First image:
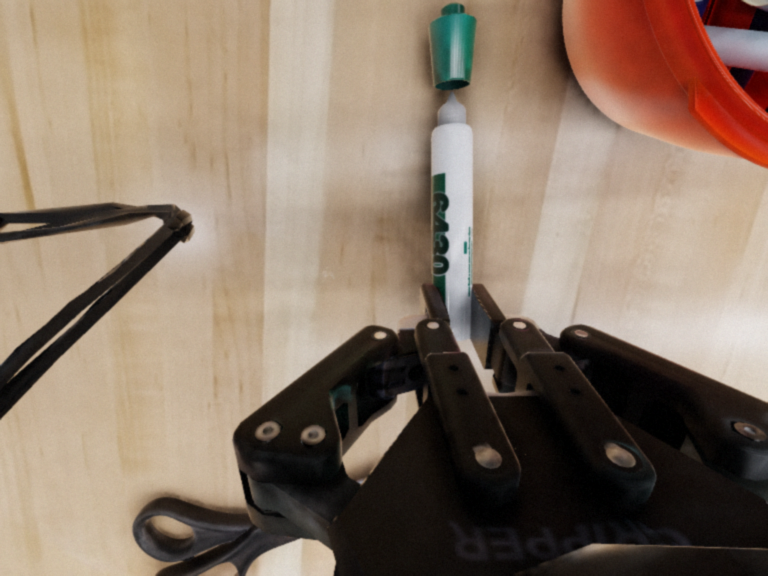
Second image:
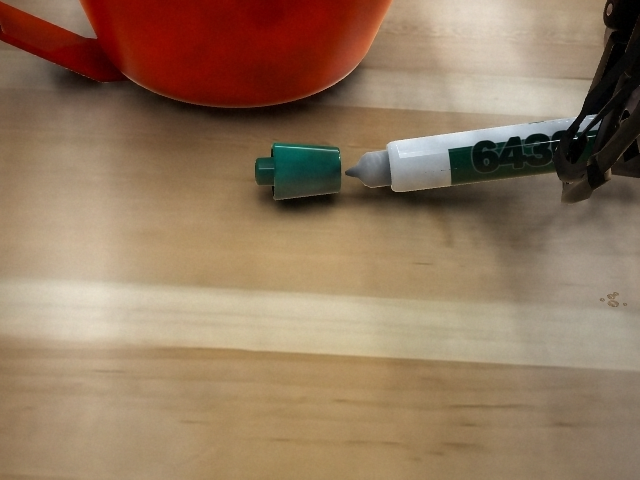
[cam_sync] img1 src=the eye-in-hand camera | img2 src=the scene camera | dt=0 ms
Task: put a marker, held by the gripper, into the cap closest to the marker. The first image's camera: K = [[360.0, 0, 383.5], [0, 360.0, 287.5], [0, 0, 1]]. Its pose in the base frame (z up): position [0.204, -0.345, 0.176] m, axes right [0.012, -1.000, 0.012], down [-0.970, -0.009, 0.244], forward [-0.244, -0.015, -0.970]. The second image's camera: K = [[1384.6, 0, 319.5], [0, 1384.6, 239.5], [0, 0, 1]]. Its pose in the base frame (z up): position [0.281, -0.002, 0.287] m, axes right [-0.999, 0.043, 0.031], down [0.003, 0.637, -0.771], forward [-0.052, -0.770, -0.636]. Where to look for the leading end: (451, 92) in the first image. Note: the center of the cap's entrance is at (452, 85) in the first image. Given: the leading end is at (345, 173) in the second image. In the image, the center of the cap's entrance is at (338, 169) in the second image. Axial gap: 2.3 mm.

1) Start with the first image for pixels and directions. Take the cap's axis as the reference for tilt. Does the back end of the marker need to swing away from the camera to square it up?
Yes
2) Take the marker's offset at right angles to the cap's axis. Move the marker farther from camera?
No
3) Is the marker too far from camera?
Yes
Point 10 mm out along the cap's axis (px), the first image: (451, 111)
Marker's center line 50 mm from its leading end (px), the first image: (451, 212)
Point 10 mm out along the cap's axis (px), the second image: (368, 168)
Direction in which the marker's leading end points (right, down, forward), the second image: [-0.99, 0.13, 0.01]
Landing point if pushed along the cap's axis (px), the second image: (338, 173)
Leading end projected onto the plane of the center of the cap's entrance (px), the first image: (451, 86)
